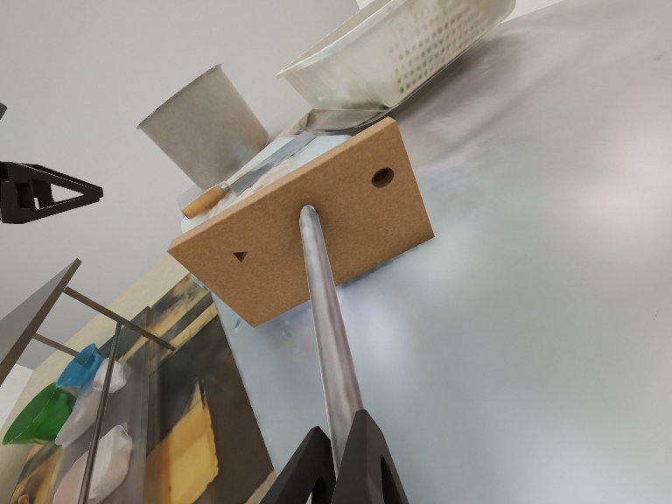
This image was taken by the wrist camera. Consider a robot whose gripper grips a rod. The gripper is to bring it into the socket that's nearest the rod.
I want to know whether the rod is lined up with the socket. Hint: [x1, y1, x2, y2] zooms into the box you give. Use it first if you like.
[240, 150, 340, 250]
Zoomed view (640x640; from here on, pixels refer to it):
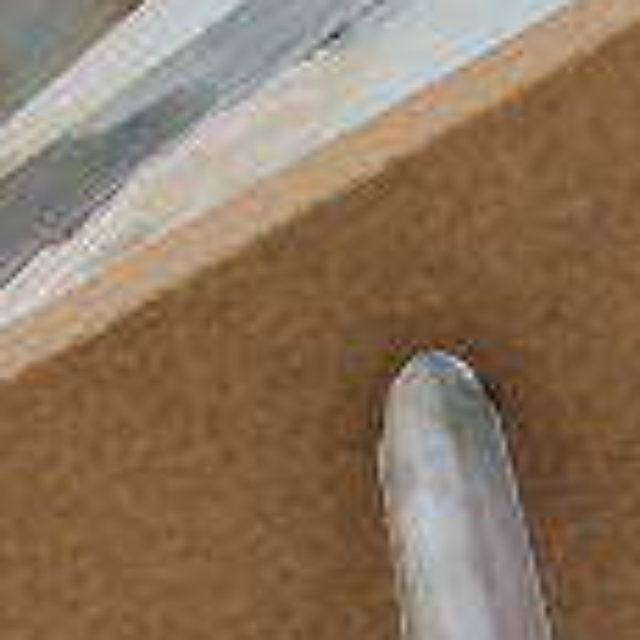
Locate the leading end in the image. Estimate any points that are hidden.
(426, 368)
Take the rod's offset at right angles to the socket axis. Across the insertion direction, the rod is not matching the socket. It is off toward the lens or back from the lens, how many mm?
Toward the lens, 10.4 mm.
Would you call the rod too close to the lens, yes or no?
Yes
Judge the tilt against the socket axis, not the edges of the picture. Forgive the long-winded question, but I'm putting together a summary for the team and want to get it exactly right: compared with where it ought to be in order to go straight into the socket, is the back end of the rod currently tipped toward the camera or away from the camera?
Away
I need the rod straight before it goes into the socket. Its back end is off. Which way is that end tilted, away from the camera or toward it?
Away from the camera.
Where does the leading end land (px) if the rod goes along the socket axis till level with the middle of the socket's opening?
(424, 360)
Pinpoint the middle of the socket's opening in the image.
(441, 437)
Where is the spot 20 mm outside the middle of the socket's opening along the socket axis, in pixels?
(459, 519)
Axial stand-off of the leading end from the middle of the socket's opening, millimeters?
2.1 mm
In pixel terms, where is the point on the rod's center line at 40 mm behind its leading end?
(471, 598)
